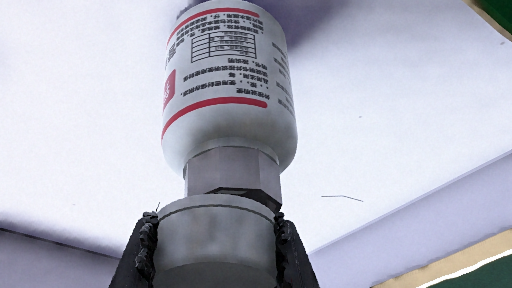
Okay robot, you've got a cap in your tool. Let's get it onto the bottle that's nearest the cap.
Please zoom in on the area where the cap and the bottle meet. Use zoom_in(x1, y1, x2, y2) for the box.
zoom_in(110, 48, 350, 288)
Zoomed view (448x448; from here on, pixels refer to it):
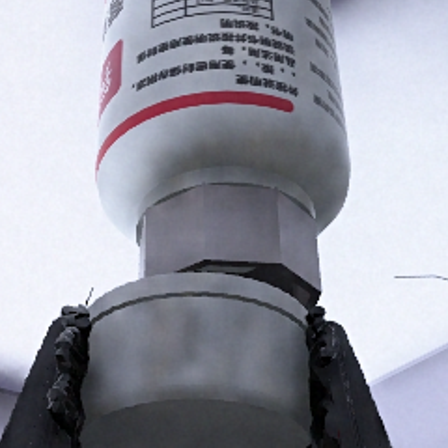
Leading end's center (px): (197, 331)
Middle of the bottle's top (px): (228, 306)
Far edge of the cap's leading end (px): (200, 381)
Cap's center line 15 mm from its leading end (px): (195, 444)
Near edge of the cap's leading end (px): (194, 270)
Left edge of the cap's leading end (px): (79, 331)
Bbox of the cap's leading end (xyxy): [78, 270, 314, 381]
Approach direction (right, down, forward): [-0.06, -0.81, 0.58]
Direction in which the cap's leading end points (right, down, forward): [-0.02, -0.81, 0.59]
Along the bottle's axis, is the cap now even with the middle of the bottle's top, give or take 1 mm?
No
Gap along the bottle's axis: 3.5 mm
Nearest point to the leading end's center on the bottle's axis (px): (229, 330)
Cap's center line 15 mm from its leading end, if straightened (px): (199, 444)
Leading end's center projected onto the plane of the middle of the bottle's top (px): (197, 306)
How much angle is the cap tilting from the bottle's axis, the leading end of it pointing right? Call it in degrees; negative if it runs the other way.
2.0
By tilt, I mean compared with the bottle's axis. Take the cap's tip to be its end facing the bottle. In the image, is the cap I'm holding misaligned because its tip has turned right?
Yes
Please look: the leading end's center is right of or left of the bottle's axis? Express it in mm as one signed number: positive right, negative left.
-4.1
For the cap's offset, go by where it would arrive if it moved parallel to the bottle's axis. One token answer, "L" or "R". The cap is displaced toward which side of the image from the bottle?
L
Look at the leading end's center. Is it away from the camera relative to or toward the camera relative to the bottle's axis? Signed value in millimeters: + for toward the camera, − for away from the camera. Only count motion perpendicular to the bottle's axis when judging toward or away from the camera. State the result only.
0.2
